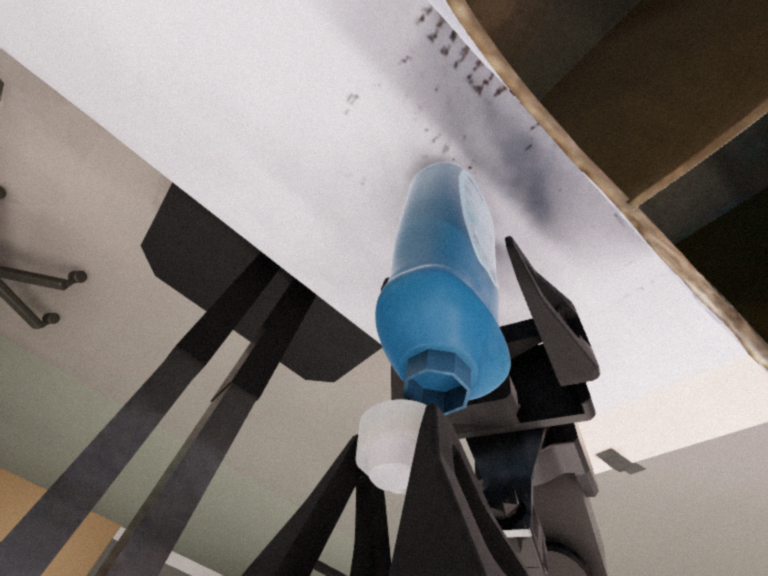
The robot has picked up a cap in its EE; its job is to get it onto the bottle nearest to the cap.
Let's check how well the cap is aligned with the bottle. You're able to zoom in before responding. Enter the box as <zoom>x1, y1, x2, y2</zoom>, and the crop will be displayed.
<zoom>330, 340, 530, 540</zoom>
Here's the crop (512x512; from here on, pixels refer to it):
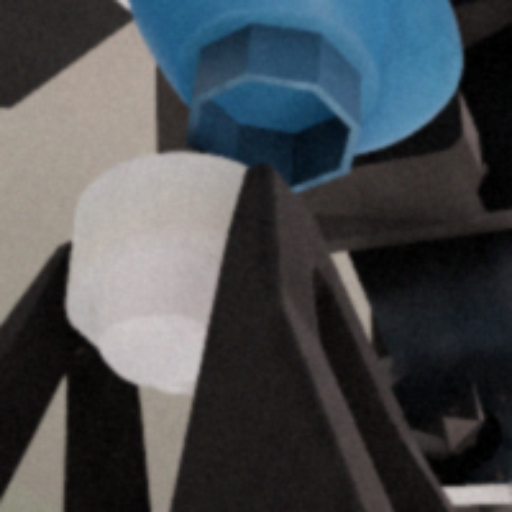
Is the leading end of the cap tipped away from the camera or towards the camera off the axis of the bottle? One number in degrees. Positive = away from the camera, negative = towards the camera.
1
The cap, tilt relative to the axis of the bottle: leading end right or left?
Left
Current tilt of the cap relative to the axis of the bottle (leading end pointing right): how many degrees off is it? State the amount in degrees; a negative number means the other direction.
-9
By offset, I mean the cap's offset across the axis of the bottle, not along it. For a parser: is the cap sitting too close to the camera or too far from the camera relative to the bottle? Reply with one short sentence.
It is too far from the camera.
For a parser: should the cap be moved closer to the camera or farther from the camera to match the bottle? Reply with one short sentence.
It should be moved closer to the camera.
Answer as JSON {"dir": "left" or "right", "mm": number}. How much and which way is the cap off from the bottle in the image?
{"dir": "left", "mm": 11.7}
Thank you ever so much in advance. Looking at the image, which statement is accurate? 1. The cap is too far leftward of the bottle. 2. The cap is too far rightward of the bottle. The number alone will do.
1
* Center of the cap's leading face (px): [180, 221]
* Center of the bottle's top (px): [270, 136]
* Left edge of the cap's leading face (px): [75, 218]
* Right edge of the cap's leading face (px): [286, 224]
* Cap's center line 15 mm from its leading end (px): [183, 316]
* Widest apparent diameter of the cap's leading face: 210 px
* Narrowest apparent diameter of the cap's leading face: 130 px
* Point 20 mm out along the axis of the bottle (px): [260, 256]
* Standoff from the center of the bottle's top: 8.6 mm
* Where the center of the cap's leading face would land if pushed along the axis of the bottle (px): [188, 174]
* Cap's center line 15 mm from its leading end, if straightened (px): [165, 315]
